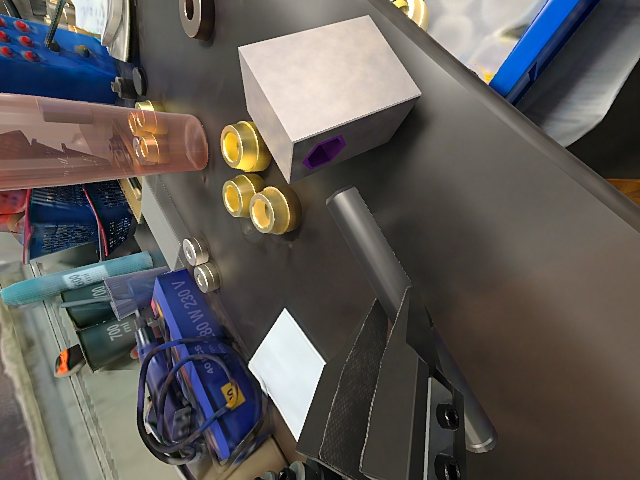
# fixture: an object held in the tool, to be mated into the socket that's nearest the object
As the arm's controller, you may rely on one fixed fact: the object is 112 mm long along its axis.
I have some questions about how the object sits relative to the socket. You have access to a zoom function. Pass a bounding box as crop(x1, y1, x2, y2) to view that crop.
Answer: crop(240, 60, 460, 280)
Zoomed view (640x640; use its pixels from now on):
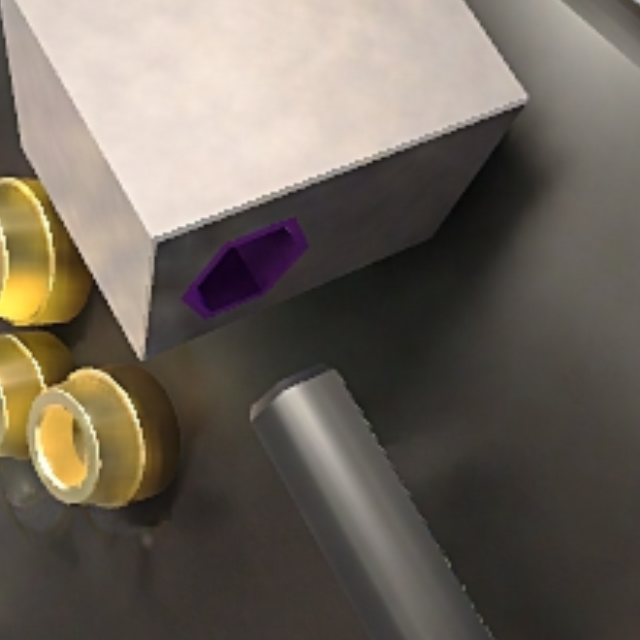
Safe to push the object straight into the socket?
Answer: Not yet. Move the object 3.2 mm right. Then slide it straight in.
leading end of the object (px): [291, 389]
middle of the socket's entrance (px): [246, 271]
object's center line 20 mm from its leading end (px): [354, 501]
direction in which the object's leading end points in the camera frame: [-0.47, -0.87, 0.14]
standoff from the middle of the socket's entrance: 19.8 mm
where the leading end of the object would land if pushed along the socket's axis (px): [229, 283]
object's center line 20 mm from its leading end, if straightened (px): [356, 500]
